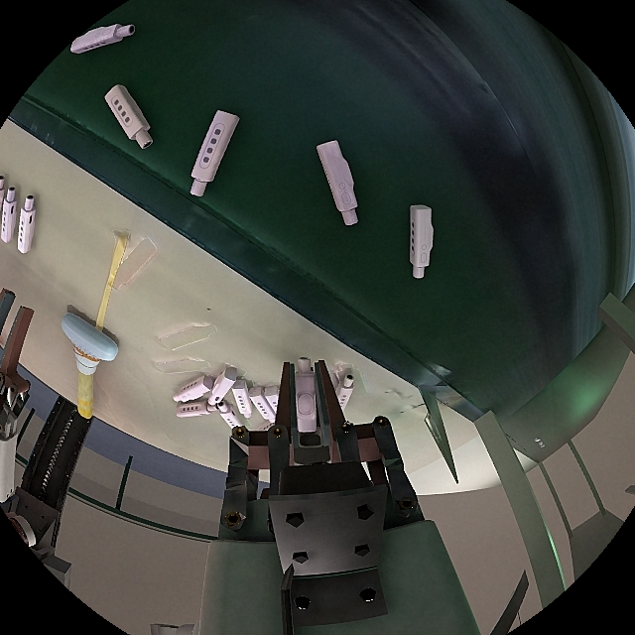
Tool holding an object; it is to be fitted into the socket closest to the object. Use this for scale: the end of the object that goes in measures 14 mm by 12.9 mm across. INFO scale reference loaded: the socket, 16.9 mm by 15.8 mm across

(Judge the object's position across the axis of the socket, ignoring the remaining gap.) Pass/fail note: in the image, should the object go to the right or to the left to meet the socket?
To the right

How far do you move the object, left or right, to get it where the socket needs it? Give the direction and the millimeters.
2.3 mm right

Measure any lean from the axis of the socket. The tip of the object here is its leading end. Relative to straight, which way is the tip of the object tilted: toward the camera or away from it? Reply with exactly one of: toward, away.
toward

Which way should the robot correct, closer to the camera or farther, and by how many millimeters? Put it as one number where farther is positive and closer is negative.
-5.6 mm

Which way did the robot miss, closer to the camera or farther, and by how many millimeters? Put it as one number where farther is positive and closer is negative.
+5.6 mm

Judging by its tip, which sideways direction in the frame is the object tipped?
Right

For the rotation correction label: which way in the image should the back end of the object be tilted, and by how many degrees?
Right, 2°
